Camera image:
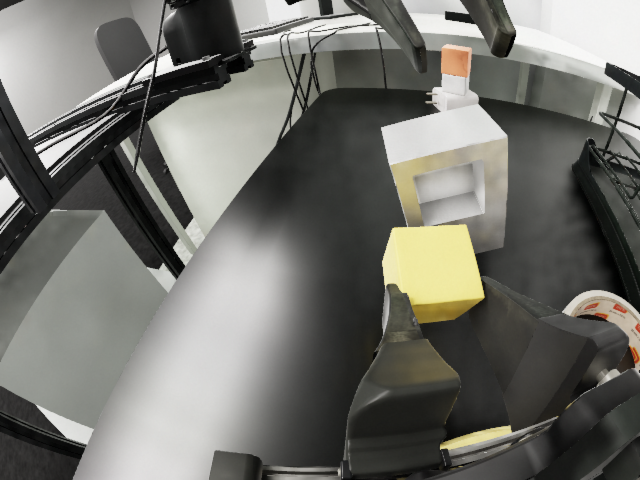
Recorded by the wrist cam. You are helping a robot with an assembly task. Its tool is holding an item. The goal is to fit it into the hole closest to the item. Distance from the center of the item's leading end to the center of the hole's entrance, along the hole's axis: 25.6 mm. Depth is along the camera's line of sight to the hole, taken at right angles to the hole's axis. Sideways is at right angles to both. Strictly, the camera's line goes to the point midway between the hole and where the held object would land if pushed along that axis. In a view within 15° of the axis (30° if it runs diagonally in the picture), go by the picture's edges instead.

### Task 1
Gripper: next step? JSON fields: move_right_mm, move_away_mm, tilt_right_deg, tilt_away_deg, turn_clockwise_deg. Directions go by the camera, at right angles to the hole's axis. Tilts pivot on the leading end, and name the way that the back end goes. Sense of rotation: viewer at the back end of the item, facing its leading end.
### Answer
{"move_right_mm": 21.9, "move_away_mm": -0.5, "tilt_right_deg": 2, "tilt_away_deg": -15, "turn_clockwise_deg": -20}
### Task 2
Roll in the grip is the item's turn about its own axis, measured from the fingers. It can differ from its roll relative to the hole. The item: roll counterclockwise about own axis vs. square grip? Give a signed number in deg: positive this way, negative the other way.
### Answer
1
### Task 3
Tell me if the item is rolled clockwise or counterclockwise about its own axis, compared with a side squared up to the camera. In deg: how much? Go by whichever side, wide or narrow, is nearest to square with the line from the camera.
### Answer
clockwise, 20 degrees
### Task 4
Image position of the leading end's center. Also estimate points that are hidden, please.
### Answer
[421, 243]
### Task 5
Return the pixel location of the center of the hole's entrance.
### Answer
[452, 195]
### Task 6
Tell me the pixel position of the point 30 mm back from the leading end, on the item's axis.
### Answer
[432, 305]
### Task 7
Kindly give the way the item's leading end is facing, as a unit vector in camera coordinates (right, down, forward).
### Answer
[-0.03, -0.88, 0.48]
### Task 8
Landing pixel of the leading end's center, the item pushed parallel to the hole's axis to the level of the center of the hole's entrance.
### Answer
[413, 208]
